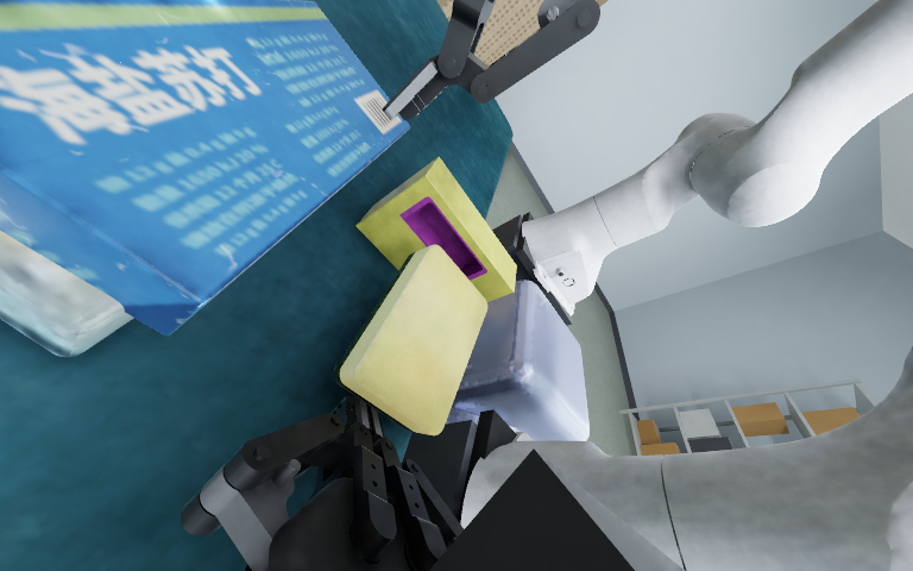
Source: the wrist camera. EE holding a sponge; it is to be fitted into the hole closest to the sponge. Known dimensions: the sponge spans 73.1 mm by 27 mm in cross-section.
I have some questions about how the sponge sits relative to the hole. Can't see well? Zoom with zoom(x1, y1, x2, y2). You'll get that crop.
zoom(270, 140, 640, 510)
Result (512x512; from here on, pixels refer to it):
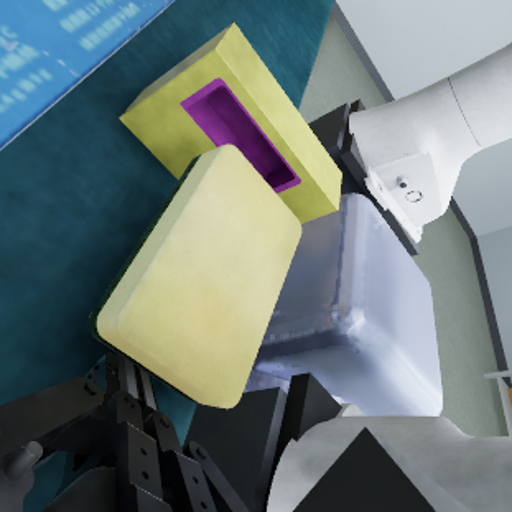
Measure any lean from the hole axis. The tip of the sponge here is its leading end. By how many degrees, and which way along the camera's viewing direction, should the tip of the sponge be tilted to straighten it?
11° away from the camera
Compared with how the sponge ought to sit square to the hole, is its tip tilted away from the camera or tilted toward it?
Toward it
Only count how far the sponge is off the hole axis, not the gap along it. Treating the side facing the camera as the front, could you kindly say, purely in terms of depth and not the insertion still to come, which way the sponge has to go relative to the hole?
Toward the front
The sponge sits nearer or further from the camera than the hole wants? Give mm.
Further, 6 mm.
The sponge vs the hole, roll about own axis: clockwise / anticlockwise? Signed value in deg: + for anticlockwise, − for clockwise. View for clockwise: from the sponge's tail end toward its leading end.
0
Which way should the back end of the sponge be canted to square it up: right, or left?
It should be canted right.
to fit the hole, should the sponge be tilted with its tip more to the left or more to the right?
left
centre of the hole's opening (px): (243, 144)
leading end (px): (253, 189)
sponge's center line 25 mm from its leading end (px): (237, 222)
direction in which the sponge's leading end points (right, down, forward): [0.35, -0.73, 0.59]
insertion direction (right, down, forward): [0.20, -0.65, 0.73]
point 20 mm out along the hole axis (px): (235, 163)
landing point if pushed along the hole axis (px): (263, 160)
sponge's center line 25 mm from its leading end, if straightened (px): (243, 218)
